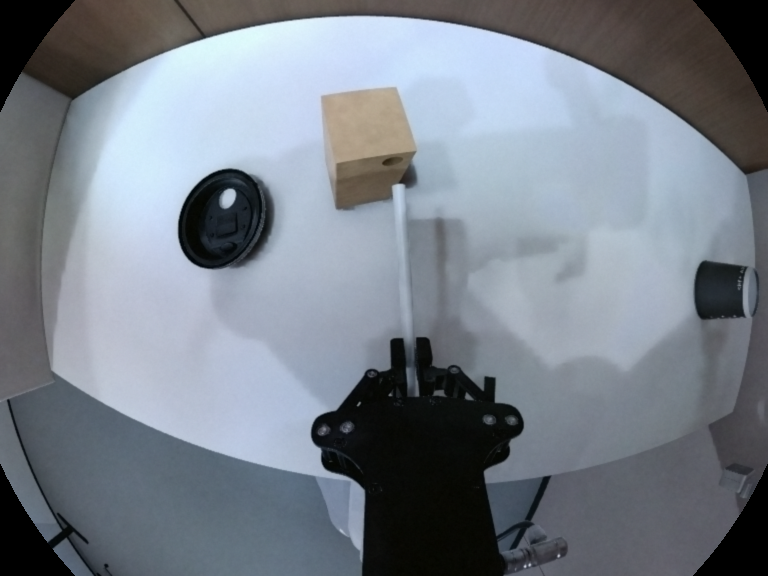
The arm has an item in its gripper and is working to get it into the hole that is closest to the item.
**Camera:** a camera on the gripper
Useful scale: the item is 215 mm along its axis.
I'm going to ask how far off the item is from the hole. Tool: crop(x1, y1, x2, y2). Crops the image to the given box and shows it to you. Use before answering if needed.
crop(360, 130, 460, 230)
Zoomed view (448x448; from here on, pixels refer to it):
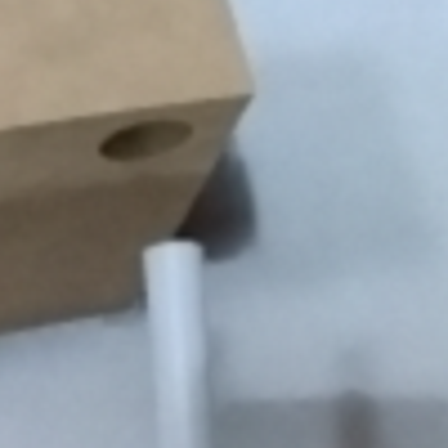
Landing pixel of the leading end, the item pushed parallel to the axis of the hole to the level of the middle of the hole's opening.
[148, 158]
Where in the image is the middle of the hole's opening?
[145, 140]
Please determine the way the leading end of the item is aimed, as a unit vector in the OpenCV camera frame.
[-0.06, -0.99, -0.10]
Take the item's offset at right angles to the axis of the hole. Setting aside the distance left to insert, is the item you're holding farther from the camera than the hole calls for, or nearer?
Farther
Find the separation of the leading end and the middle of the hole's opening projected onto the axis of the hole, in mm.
13.4 mm
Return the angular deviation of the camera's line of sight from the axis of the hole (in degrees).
68°
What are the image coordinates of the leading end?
[173, 249]
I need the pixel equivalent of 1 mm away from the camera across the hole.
2.9
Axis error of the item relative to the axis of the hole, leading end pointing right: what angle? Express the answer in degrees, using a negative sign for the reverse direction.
+11
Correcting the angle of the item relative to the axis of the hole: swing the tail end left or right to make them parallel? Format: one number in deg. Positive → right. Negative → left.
+11
